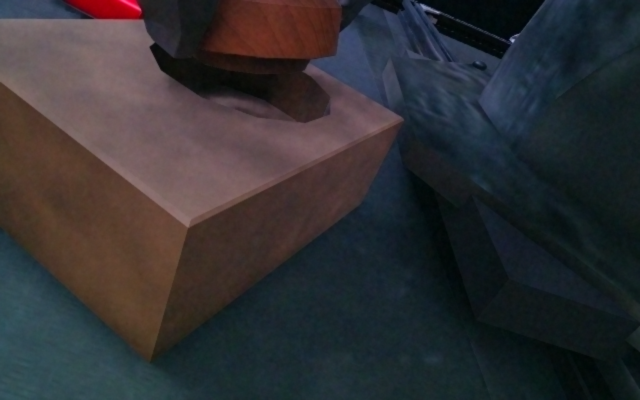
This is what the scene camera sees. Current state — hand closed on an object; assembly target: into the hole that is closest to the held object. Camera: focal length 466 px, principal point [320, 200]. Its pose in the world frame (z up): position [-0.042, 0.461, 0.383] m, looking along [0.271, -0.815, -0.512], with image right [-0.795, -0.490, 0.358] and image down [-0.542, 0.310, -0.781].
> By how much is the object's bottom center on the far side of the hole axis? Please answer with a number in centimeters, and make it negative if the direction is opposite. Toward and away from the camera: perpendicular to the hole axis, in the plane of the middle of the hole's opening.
-0.1
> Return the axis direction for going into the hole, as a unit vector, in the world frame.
[0.00, 0.00, -1.00]
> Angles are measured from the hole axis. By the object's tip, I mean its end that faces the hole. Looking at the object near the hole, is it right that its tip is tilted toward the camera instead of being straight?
Yes
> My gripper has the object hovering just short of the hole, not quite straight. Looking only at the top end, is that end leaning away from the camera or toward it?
Away from the camera.
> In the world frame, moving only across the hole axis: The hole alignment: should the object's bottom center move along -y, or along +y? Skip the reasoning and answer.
-y
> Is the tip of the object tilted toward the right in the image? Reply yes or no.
yes
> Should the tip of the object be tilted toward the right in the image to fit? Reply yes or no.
no
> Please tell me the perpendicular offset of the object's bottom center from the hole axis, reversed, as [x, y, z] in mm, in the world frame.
[0.7, -0.7, 0.0]
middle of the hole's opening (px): [246, 74]
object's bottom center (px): [251, 62]
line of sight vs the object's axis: 80 degrees
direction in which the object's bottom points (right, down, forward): [-0.12, 0.89, 0.44]
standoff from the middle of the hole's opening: 0.4 cm
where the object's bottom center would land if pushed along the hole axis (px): [247, 75]
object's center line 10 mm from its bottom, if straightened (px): [262, 24]
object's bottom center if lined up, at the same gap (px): [250, 60]
